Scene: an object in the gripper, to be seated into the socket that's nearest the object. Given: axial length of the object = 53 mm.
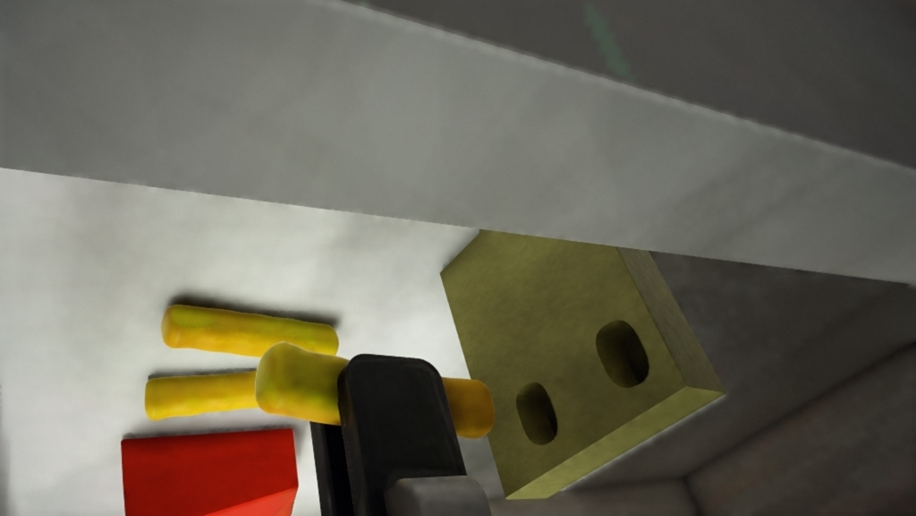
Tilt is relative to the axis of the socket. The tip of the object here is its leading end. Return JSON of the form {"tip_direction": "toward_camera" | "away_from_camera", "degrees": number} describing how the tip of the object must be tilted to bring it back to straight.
{"tip_direction": "away_from_camera", "degrees": 6}

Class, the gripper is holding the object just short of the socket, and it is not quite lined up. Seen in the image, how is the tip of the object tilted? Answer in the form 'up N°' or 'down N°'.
down 3°

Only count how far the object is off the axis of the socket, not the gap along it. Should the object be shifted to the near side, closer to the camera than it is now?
No

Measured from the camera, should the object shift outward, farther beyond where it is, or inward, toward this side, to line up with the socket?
Outward

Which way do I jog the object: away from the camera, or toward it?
away
